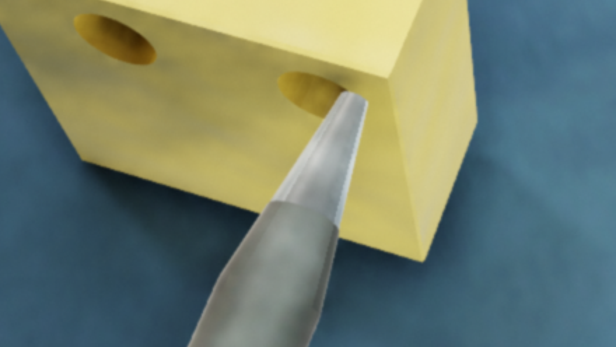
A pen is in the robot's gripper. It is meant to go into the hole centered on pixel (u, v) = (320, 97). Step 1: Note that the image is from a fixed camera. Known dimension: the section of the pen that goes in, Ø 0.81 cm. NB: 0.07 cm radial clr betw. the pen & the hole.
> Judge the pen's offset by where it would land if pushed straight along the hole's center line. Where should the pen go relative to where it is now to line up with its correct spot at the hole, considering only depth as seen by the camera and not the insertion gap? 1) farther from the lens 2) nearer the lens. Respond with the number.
1
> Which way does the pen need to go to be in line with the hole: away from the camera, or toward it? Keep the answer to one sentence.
It needs to go away from the camera.
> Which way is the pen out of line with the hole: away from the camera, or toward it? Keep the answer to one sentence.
It is out of line toward the camera.
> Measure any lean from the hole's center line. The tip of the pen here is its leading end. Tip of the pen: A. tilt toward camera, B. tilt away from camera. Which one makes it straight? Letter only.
B
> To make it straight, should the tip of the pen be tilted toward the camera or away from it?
The tip should be tilted 2° away from the camera.
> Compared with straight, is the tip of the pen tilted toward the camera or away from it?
The tip is tilted 2° toward the camera.
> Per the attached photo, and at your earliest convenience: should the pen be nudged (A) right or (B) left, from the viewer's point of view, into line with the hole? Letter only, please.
B
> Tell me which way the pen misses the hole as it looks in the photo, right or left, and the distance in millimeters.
Right, 3 millimeters
